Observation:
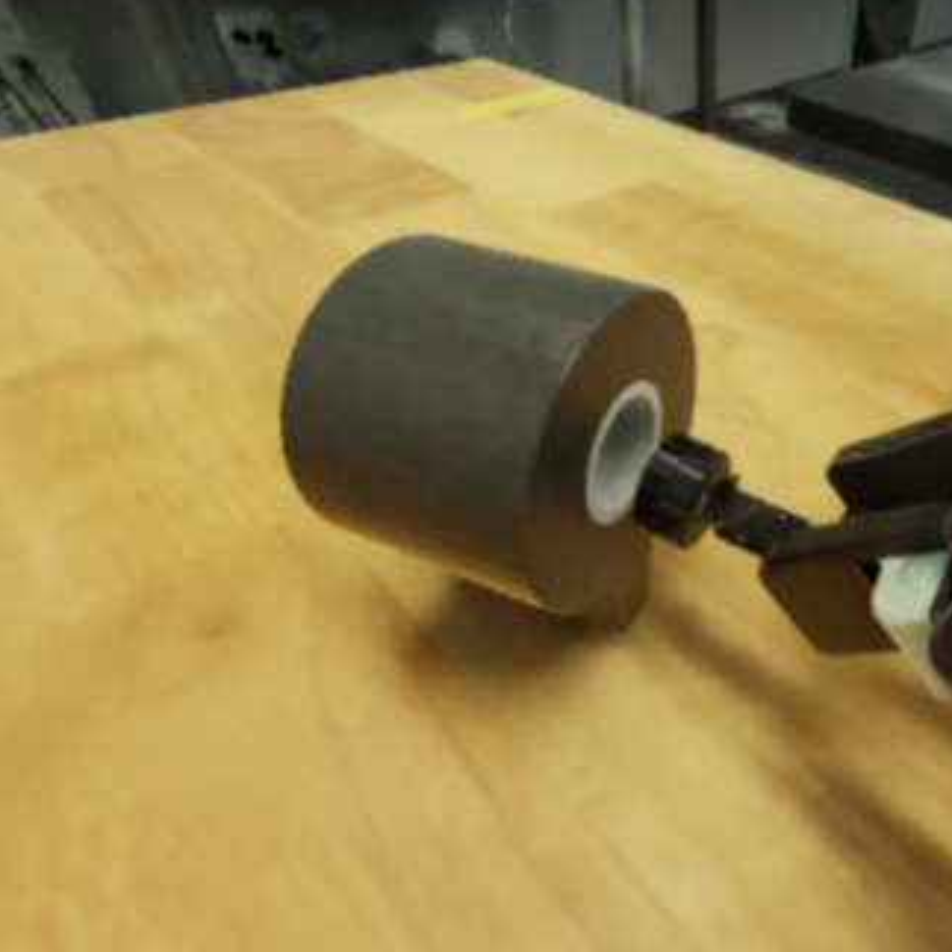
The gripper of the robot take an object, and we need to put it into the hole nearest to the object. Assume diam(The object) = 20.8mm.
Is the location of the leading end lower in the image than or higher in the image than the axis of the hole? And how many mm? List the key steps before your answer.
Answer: Leading end at [659, 479], hole at [627, 453]
Gap along the axis ≈ 6.0 mm
Pushed straight in, it lands at [633, 471]
Its miss has a component of 15.3 px down in the image
Scale that way ≈ 5.01 px/mm
Offset = 15.3 / 5.01 = 3.1 mm
Final answer: lower, 3.1 mm

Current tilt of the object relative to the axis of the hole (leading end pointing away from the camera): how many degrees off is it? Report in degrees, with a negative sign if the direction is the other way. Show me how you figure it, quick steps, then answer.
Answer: If it were straight, the object would be seen about 69° from end-on
It's seen about 68° from end-on
Its back end leans 69 - 68 = 1° closer to the camera, so its leading end points farther from the camera
Final answer: 1

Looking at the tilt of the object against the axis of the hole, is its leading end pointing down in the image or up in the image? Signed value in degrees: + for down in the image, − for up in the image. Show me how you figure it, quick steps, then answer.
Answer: Leading end at [659, 479]
20 mm back along its center line: [747, 519]
If it were straight, that would be at [751, 509]
The difference has a component of 10.9 px down in the image
At about 5.18 px/mm, that's 10.9 / 5.18 = 2.1 mm
Its back end leans asin(2.1 / 20) = 6° that way, so its leading end points up in the image
Final answer: -6

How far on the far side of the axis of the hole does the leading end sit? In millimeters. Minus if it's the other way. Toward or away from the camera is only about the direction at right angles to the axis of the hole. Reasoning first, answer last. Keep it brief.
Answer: Leading end at [659, 479], hole at [627, 453]
Gap along the axis ≈ 6.0 mm
Pushed straight in, it lands at [633, 471]
Its miss has a component of 11.8 px farther from the camera
Scale that way ≈ 2.03 px/mm
Offset = 11.8 / 2.03 = 5.8 mm
Final answer: 5.8
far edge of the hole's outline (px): [649, 461]
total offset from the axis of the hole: 6.6 mm
